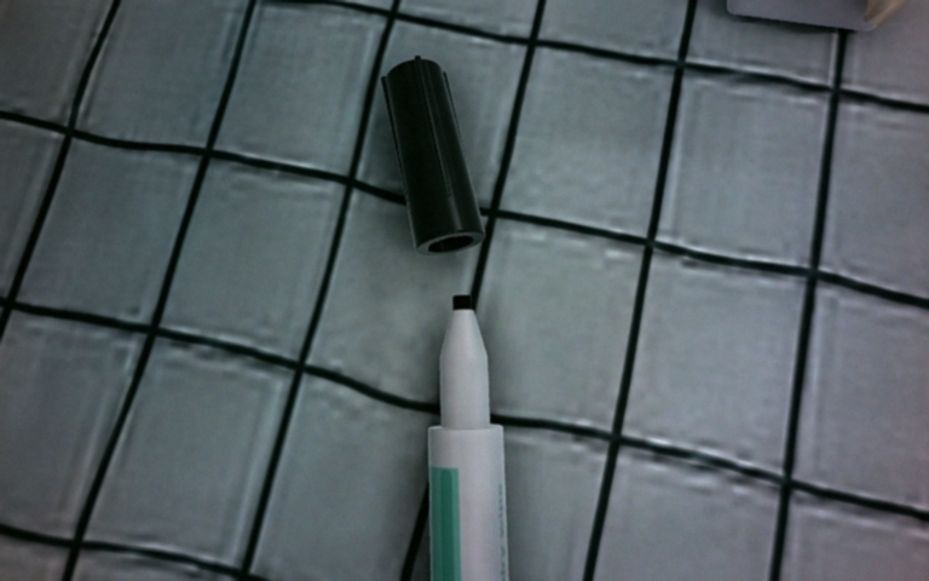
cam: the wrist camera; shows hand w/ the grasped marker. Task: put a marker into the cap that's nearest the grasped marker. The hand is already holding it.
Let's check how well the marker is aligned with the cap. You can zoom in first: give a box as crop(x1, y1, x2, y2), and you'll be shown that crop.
crop(360, 200, 620, 460)
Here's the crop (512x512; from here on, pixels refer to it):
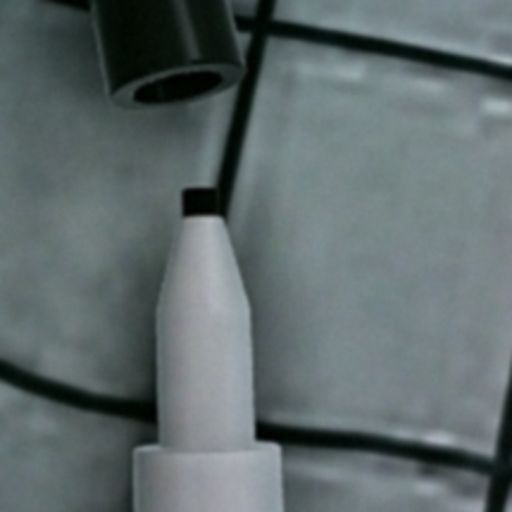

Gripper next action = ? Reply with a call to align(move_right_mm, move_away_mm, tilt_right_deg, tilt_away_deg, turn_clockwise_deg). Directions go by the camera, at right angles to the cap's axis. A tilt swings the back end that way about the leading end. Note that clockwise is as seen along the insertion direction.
align(0.0, 1.7, 11, -2, 0)

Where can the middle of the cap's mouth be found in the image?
x=177, y=87

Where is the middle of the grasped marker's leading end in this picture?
x=199, y=189

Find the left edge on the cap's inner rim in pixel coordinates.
x=133, y=97

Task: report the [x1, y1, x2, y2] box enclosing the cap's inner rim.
[133, 71, 222, 103]

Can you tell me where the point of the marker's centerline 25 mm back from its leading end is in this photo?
x=206, y=424

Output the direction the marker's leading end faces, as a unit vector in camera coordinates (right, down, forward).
[-0.03, -0.99, 0.16]

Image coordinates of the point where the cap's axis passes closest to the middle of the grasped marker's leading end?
x=200, y=192

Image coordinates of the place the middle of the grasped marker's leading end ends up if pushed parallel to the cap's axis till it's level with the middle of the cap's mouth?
x=176, y=84

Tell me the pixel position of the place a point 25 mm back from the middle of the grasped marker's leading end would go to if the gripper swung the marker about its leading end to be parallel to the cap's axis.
x=250, y=419
